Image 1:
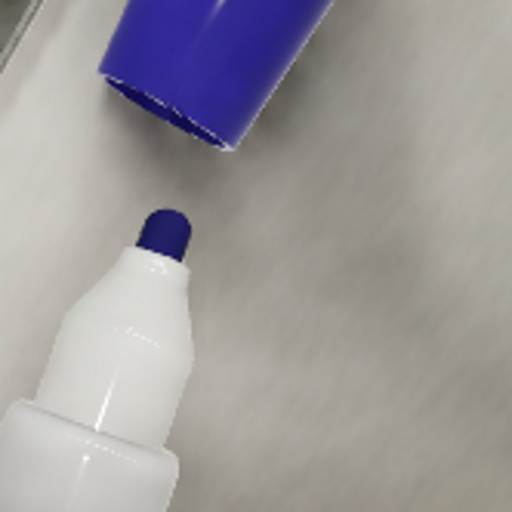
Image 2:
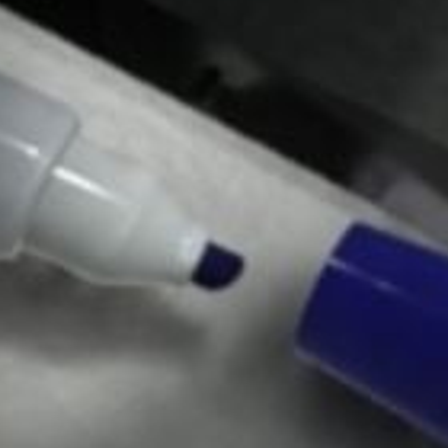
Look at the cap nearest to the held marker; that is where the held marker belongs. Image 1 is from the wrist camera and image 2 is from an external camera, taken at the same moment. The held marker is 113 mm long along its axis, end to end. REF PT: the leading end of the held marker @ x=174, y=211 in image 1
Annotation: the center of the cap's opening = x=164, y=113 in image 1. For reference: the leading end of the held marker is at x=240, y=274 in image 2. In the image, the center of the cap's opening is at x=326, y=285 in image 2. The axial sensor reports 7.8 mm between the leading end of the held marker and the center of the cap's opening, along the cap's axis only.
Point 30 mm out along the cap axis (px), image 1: x=19, y=375
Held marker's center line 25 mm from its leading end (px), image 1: x=86, y=460
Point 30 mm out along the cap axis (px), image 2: x=84, y=167
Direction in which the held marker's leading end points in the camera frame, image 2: [0.89, 0.44, 0.10]
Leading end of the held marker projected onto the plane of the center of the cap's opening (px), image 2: x=306, y=307
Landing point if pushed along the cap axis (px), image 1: x=215, y=139
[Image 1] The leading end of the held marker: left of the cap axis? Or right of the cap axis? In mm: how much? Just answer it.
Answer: Right, 5.5 mm
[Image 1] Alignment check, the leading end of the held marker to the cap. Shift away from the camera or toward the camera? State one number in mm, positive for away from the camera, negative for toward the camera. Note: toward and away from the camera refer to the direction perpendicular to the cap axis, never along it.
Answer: 2.9
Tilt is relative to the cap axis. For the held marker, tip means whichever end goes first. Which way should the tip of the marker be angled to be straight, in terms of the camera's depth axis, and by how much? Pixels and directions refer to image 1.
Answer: Toward the camera, 13°
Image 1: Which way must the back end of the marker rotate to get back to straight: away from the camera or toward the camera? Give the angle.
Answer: Away from the camera, 13°
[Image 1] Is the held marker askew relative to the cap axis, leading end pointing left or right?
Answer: Left
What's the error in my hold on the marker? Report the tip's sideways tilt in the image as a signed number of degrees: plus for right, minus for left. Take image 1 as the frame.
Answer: -9°
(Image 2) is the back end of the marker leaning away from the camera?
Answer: no
